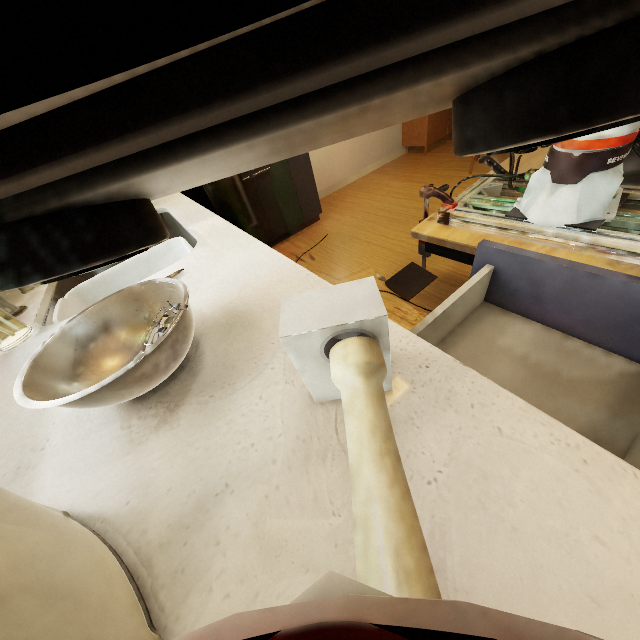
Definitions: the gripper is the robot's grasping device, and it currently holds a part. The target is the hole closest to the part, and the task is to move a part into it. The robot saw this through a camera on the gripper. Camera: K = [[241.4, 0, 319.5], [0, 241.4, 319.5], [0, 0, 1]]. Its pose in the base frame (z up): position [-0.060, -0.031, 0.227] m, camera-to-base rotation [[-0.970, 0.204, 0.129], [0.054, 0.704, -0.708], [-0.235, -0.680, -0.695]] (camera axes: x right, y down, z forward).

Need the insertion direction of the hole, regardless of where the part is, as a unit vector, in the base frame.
[0.00, -1.00, 0.00]
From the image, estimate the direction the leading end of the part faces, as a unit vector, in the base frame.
[-0.02, -1.00, 0.08]
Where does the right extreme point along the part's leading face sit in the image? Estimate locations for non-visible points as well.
(380, 346)
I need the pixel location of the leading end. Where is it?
(354, 350)
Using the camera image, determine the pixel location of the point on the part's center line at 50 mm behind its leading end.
(367, 418)
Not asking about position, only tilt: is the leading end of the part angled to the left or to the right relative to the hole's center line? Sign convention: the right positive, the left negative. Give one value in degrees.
+1
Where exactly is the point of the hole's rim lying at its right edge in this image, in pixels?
(375, 344)
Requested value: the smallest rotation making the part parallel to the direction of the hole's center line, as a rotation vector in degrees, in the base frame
[4, 0, 1]
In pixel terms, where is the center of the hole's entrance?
(349, 348)
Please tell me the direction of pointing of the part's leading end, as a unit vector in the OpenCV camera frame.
[-0.06, -0.76, 0.65]
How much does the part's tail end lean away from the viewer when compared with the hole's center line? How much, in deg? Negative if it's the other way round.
+4
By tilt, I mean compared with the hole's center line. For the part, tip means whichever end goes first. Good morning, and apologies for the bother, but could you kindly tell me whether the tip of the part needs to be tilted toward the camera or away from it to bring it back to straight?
Away
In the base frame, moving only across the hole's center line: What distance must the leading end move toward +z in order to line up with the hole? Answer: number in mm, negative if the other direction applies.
-2
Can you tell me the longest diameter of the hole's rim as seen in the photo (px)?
52 px
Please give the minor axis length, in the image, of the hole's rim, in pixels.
31 px
